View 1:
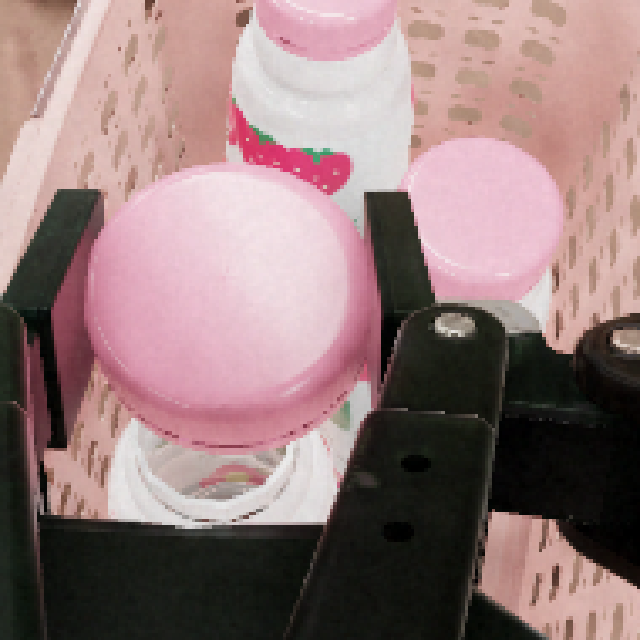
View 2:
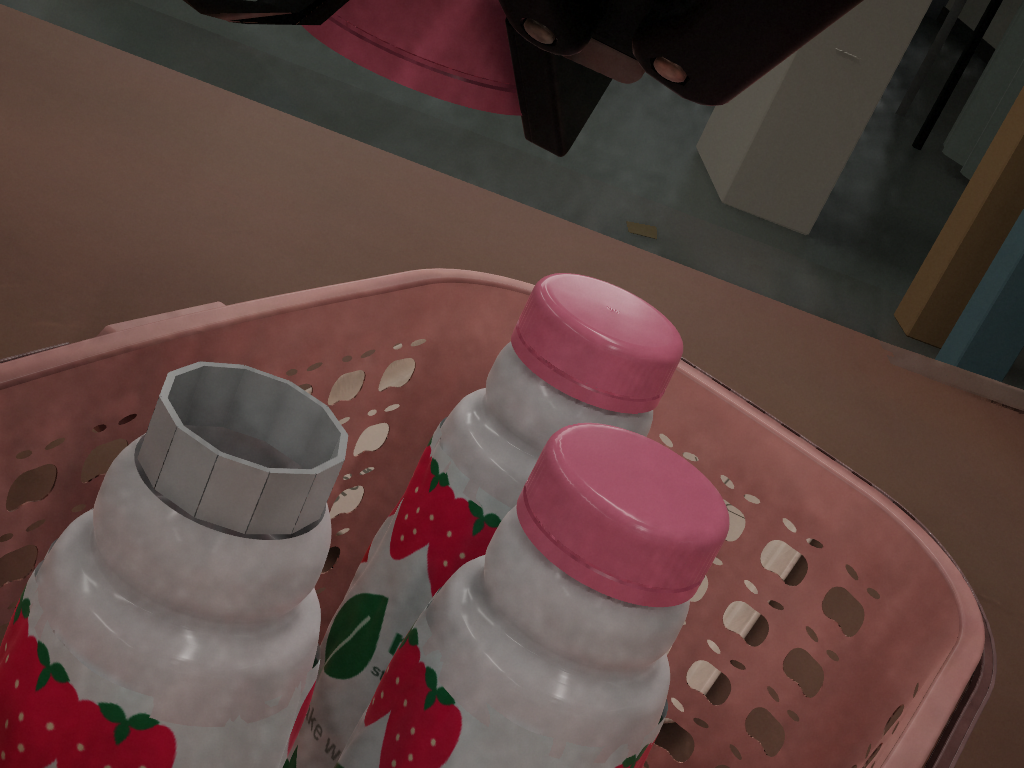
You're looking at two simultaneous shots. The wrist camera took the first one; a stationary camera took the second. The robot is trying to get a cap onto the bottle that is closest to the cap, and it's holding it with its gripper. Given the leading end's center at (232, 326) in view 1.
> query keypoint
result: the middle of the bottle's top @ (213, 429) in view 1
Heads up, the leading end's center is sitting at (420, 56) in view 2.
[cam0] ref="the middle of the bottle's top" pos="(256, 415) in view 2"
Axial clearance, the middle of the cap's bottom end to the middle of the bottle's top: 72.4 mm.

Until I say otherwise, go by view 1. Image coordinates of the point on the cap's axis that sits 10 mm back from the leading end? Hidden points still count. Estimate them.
(229, 298)

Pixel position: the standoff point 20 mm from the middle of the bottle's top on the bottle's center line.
(208, 399)

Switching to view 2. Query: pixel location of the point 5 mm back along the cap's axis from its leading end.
(432, 25)

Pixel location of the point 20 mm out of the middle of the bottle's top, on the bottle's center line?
(293, 318)

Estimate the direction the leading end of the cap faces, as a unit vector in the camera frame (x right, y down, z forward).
[-0.37, 0.84, 0.39]

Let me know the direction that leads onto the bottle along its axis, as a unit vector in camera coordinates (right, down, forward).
[-0.38, 0.83, 0.41]

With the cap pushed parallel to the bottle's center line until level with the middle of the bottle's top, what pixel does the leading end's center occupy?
(268, 444)

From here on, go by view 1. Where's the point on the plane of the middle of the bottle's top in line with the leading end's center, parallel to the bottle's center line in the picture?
(244, 457)

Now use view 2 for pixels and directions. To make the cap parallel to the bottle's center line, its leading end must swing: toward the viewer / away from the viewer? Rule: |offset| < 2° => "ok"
ok

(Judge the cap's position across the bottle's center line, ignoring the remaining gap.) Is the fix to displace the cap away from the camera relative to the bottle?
Yes

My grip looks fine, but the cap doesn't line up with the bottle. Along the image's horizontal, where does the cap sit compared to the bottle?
To the right of it.

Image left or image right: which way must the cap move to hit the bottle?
Image left

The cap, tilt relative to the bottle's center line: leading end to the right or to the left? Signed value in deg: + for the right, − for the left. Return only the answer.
0.8

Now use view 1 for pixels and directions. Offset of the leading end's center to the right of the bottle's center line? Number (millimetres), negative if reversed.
5.5

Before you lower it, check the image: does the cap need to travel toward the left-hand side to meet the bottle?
Yes
